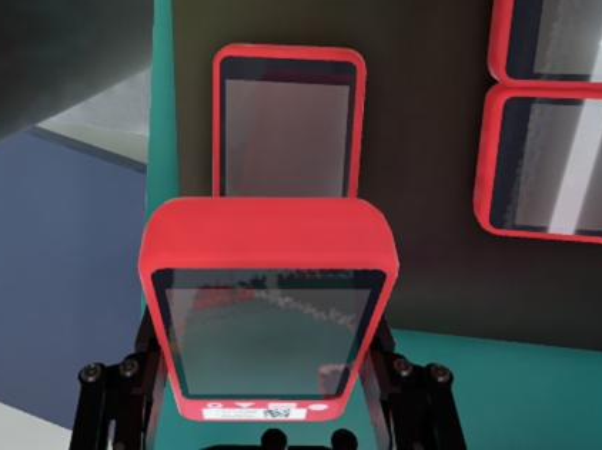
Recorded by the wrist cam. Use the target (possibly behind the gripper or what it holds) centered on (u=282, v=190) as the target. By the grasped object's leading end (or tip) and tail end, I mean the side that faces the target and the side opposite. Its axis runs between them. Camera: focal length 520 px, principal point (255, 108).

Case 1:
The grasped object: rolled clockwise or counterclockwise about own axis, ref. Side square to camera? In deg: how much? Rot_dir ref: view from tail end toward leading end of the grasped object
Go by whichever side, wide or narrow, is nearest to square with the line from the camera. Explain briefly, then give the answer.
Across its leading end, its midline runs from (178, 296) to (347, 297)
Square to the camera, that would run from (178, 297) to (347, 296)
So it's rolled about 2° clockwise
=> 2 degrees clockwise

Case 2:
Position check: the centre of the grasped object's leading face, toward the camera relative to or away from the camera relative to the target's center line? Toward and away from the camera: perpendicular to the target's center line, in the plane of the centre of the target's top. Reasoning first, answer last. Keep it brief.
Leading end at (263, 297), target at (282, 190)
Gap along the axis ≈ 54.3 mm
Pushed straight on, it lands at (282, 222)
Its miss has a component of 30.9 px away from the camera
Scale that way ≈ 2.11 px/mm
Offset = 30.9 / 2.11 = 14.6 mm
=> away

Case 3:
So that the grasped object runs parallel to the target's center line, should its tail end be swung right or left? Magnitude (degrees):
15 degrees left

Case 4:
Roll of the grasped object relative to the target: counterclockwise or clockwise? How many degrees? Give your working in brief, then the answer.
Across its leading end, its midline runs from (178, 296) to (347, 297)
Matched to the target, that would run from (179, 298) to (347, 295)
So it's rolled about 2° clockwise
=> 2 degrees clockwise

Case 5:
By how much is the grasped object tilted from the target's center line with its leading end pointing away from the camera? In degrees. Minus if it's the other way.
-27

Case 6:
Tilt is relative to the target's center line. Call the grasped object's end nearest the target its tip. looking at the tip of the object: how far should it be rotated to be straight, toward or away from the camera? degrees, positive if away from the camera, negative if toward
+27°
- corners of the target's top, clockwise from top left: (212, 47), (366, 53), (347, 320), (212, 303)
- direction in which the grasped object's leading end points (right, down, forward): [0.00, -0.69, 0.72]
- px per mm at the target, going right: 2.4
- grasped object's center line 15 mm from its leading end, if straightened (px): (255, 326)
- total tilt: 30 degrees
